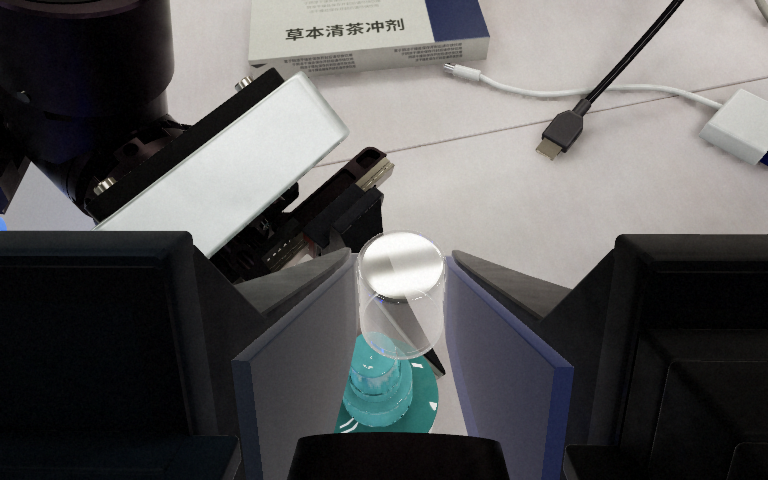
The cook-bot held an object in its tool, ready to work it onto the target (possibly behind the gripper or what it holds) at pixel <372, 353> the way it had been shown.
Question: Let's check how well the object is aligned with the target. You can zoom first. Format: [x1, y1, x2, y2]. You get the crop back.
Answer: [290, 250, 480, 440]
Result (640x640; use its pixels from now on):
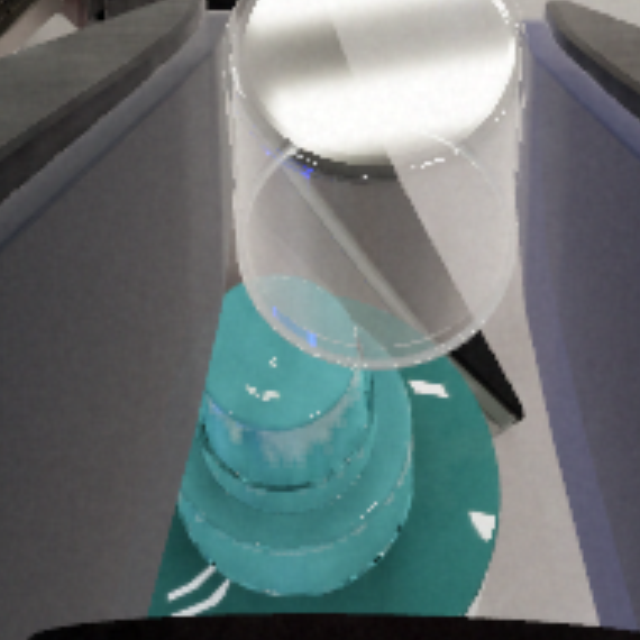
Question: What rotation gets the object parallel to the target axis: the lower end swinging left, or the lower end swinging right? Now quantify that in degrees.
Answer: 0.9° right
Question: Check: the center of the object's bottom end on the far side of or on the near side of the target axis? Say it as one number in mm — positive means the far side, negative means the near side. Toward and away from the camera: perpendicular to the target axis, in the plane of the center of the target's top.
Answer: -2.0
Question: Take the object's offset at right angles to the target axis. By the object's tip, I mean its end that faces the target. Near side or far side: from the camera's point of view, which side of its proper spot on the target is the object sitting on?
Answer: Near side
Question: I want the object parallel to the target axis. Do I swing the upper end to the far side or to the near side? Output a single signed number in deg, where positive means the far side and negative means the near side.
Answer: -6.5
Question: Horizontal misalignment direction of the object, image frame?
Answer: right
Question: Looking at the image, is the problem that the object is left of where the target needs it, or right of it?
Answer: It's right of it.
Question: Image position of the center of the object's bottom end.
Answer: (375, 239)
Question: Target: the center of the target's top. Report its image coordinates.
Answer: (276, 348)
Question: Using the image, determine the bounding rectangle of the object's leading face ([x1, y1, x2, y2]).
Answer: [238, 121, 515, 369]
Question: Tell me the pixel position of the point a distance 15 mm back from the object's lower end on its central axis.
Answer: (375, 131)
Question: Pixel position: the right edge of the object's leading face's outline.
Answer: (513, 226)
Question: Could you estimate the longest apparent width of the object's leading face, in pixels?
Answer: 278
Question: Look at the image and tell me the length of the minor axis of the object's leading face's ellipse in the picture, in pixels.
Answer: 247
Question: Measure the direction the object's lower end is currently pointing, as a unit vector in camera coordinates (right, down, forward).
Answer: [0.03, 0.61, 0.79]
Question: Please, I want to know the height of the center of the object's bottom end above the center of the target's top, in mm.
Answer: 28.8
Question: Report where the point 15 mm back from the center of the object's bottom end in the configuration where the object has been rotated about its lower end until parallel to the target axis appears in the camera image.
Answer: (374, 154)
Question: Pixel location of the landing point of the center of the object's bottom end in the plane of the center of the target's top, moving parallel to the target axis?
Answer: (377, 361)
